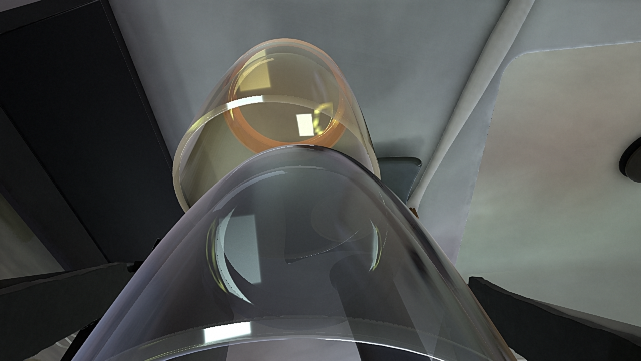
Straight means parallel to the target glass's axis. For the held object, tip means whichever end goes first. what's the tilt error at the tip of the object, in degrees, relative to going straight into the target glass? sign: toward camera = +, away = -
-15.9°
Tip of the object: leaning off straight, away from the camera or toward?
Away
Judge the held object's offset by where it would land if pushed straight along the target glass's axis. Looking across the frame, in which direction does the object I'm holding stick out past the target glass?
To the right.
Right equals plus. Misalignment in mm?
9 mm
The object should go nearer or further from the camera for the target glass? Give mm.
Nearer, 8 mm.
